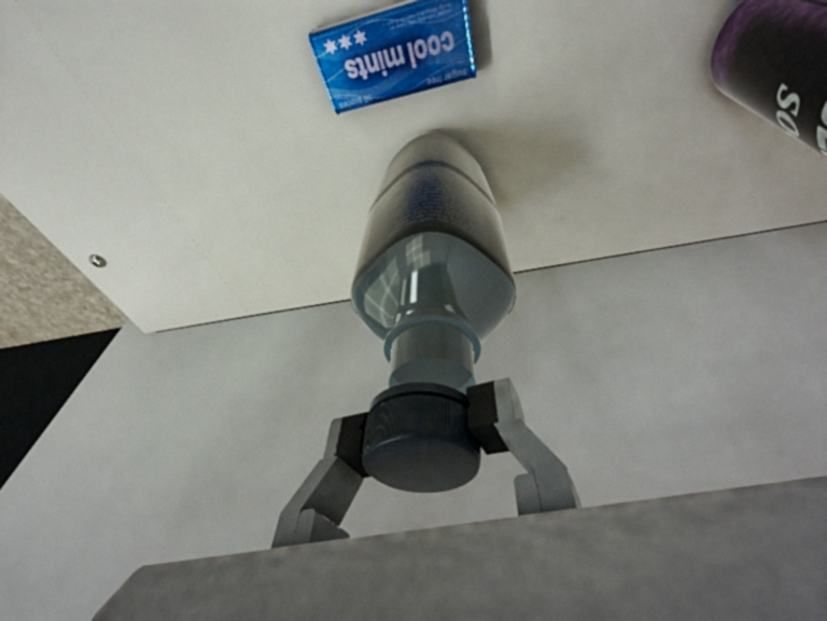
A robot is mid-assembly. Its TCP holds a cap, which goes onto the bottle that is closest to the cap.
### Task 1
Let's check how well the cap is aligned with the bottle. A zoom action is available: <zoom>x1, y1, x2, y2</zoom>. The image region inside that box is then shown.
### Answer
<zoom>350, 320, 520, 490</zoom>
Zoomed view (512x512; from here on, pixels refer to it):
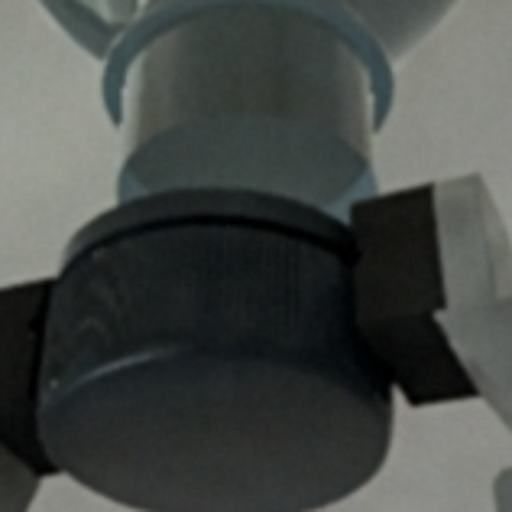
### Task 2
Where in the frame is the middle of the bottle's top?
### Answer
(246, 198)
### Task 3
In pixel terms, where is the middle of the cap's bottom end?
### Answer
(219, 292)
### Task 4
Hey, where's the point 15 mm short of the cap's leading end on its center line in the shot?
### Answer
(215, 412)
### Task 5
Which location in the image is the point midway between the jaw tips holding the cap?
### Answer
(221, 256)
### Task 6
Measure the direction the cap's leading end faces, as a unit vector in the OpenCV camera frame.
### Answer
[0.05, -0.67, 0.74]
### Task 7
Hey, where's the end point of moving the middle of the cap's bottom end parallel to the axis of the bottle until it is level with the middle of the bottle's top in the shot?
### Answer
(221, 203)
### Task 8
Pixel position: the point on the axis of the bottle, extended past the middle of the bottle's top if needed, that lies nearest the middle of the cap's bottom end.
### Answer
(246, 286)
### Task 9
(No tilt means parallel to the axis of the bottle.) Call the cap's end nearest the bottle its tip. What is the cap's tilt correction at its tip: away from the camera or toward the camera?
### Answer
The tip needs 2° toward the camera.
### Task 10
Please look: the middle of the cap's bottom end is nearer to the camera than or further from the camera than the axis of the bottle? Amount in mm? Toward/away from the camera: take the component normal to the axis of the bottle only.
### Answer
further, 1.3 mm
